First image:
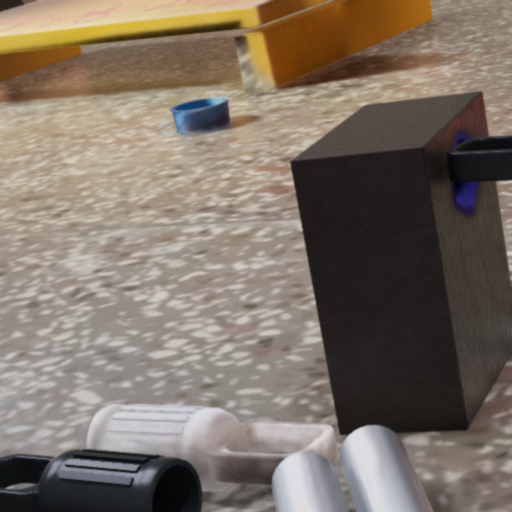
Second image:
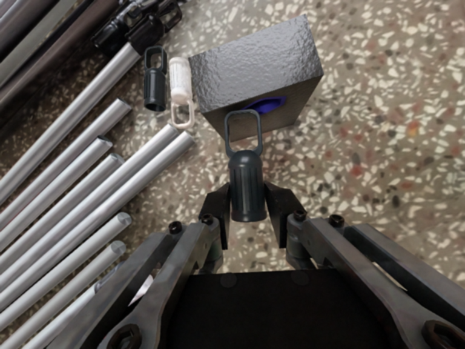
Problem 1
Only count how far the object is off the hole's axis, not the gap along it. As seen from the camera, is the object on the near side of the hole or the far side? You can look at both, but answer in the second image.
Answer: near

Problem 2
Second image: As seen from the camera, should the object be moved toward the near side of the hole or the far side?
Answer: far

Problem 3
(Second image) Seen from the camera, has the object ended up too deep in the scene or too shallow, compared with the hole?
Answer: Too shallow

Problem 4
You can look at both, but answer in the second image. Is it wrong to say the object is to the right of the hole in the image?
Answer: Yes

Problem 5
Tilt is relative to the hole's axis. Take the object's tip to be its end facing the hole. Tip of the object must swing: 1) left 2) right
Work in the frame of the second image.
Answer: 1

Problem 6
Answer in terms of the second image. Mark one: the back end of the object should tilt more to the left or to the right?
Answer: right
